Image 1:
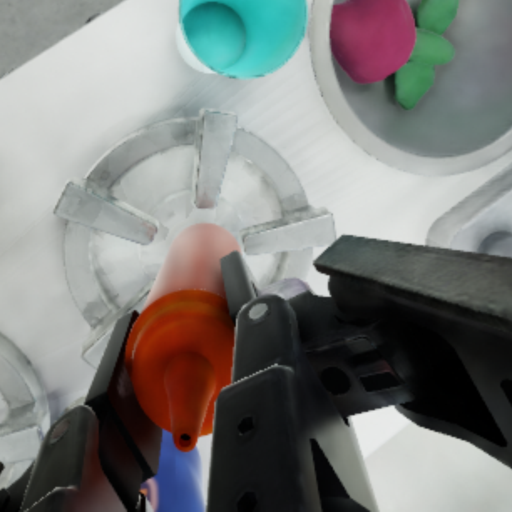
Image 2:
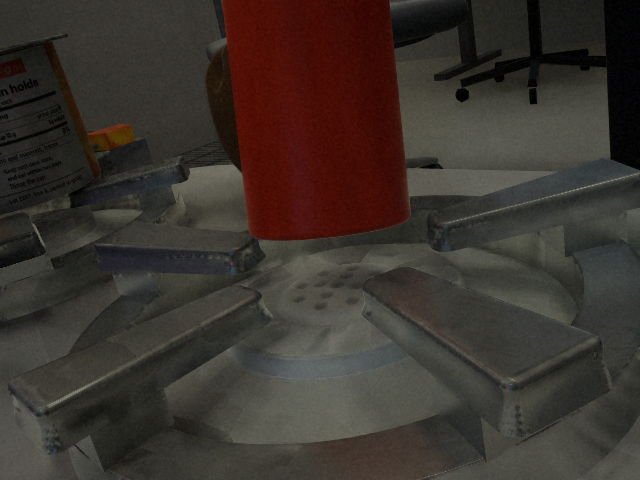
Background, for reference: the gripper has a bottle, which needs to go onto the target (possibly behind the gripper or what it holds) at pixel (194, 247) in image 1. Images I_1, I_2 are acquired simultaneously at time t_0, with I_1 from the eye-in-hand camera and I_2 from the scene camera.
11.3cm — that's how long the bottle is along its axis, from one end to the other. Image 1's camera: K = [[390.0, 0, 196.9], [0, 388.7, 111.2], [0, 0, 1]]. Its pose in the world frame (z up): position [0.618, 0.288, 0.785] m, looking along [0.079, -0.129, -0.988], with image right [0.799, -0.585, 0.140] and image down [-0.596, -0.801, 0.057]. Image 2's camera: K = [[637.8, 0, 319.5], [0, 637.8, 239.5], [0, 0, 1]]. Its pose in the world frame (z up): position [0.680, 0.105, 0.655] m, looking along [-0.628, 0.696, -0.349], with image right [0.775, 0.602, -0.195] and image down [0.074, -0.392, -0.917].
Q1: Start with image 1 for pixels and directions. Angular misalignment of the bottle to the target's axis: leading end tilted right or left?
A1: right
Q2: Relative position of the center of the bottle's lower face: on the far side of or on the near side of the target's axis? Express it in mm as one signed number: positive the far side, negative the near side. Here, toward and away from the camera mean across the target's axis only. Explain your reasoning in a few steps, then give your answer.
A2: Image 1: leading end at (205, 260), target at (194, 247)
Image 2: leading end at (330, 227), target at (339, 283)
Let g be the gap along the axis, d the offset away from image 1's camera, and s the offset to the right in image 1
s ≈ 2.8 mm
In image 1 it looks 7.1 mm out along the axis: 0.4 g + 0.92 d - 0.02 s = 7.1
In image 2 it looks 12.5 mm out along the axis: 0.91 g - 0.22 d - 0.36 s = 12.5
Solving: g = 15.1 mm, d = 1.2 mm
Answer: 1.2
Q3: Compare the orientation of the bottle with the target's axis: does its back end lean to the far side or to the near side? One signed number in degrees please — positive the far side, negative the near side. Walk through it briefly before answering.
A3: Leading end at (205, 260)
50 mm back along its center line: (200, 304)
If it were straight, that would be at (228, 323)
The difference has a component of 25.9 px to the near side
At about 2.73 px/mm, that's 25.9 / 2.73 = 9.5 mm
Its back end leans asin(9.5 / 50) = 11° that way, so its leading end points to the far side
Answer: -11
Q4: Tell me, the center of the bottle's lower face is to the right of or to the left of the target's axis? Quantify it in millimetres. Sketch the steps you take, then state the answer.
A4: Leading end at (205, 260), target at (194, 247)
Gap along the axis ≈ 15.1 mm
Pushed straight on, it lands at (200, 247)
Its miss has a component of 5.6 px right
Scale that way ≈ 1.97 px/mm
Offset = 5.6 / 1.97 = 2.8 mm
Answer: 2.8 mm right
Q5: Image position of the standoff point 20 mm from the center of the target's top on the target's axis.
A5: (200, 264)
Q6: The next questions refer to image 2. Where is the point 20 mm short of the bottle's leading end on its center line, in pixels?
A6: (320, 136)
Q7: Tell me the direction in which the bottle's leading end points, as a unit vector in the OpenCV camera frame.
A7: [0.11, 0.98, 0.14]
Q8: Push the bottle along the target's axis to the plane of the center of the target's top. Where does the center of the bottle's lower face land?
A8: (342, 288)
